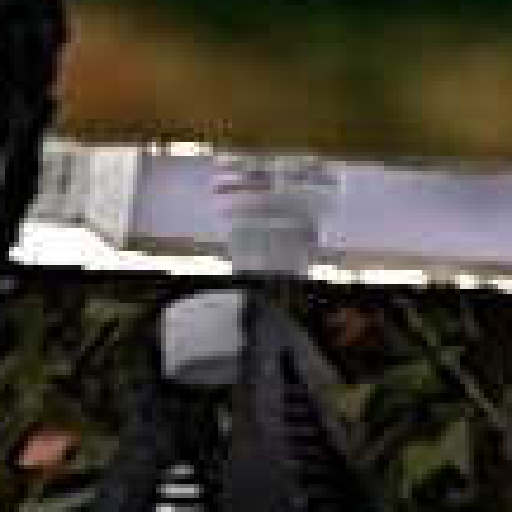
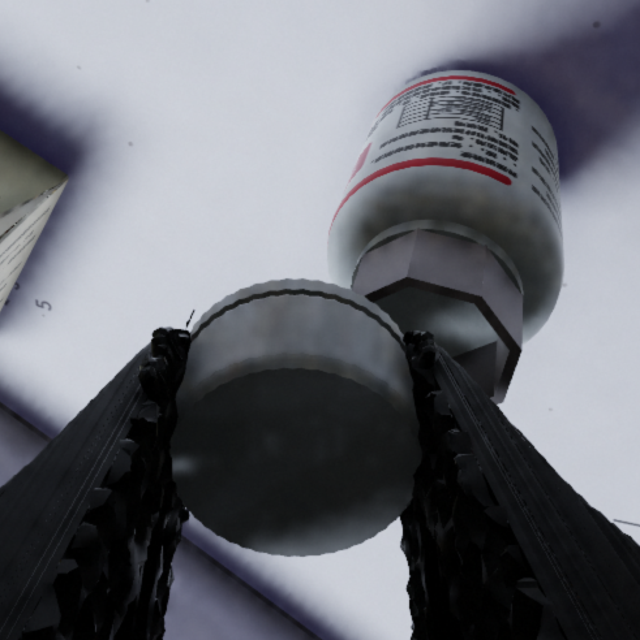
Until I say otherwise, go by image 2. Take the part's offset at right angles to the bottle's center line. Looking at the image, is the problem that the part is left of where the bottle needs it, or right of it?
It's left of it.
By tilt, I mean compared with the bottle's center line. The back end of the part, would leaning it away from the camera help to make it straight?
Yes
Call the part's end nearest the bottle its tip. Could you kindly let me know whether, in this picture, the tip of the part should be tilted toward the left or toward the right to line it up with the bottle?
The tip should be tilted toward the right.
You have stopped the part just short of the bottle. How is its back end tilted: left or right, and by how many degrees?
Right, 13.1°
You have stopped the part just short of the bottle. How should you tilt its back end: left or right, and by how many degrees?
Left, 13.1°
